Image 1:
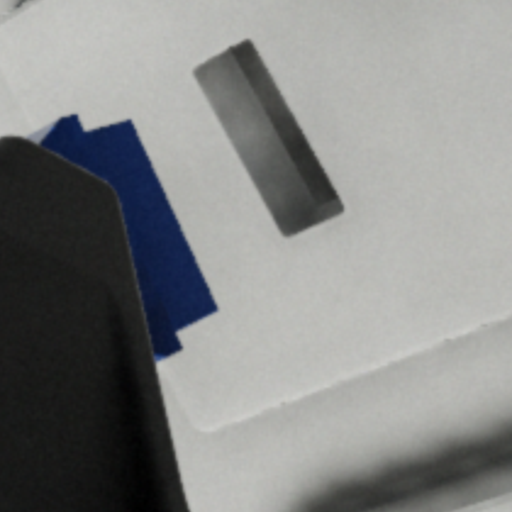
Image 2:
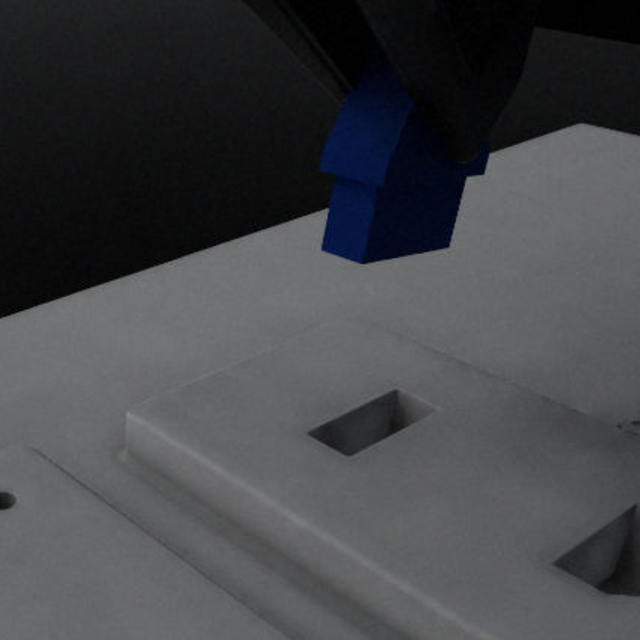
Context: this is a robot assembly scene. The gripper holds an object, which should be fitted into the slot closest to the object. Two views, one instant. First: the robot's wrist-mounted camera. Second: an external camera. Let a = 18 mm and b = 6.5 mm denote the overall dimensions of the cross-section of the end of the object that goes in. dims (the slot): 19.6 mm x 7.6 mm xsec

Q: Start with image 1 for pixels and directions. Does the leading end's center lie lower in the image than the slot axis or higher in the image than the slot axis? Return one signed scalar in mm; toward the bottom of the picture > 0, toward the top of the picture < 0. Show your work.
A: Leading end at (146, 226), slot at (266, 138)
Gap along the axis ≈ 24.6 mm
Pushed straight in, it lands at (250, 149)
Its miss has a component of 13.7 px toward the bottom of the picture
Scale that way ≈ 9.49 px/mm
Offset = 13.7 / 9.49 = 1.4 mm
Answer: 1.4
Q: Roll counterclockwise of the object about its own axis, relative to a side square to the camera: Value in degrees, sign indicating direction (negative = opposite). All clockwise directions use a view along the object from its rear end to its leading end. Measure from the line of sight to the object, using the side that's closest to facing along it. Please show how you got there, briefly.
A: Across its leading end, its midline runs from (103, 133) to (190, 323)
Square to the camera, that would run from (109, 130) to (184, 325)
So it's rolled about 4° counterclockwise
Answer: 4
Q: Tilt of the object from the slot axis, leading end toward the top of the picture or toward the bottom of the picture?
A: down
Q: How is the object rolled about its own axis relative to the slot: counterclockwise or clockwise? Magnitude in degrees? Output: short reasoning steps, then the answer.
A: Across its leading end, its midline runs from (103, 133) to (190, 323)
Matched to the slot, that would run from (104, 133) to (189, 323)
So it's rolled about 0°
Answer: 0°
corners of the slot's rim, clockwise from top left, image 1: (189, 68), (248, 36), (346, 210), (284, 239)
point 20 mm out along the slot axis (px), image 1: (185, 198)
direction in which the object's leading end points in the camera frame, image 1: [0.57, -0.05, 0.82]
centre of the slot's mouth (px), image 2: (374, 420)
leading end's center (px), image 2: (386, 249)
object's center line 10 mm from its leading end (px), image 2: (404, 169)
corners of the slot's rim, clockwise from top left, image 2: (305, 432), (397, 387), (441, 408), (349, 456)
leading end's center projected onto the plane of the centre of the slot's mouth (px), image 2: (360, 414)
